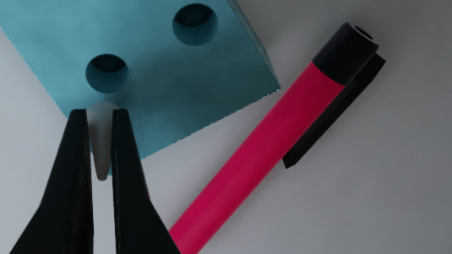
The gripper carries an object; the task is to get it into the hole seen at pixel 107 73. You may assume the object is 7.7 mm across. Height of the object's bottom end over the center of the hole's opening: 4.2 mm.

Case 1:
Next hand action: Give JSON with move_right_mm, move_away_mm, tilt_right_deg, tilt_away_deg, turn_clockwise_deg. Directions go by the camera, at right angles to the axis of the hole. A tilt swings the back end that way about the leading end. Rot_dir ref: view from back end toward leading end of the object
{"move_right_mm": 0.0, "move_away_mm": -8.0, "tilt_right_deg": -2, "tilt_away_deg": -15, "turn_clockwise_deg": 0}
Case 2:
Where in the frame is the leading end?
(103, 113)
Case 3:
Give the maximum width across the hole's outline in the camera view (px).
44 px
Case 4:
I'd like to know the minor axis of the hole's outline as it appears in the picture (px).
39 px
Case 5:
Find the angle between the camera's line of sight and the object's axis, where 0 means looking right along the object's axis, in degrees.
43.4 deg
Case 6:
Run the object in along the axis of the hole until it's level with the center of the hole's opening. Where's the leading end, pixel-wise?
(104, 105)
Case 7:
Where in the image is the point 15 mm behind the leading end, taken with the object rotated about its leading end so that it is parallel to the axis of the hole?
(100, 147)
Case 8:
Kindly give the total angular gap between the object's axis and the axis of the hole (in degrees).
15.5 deg
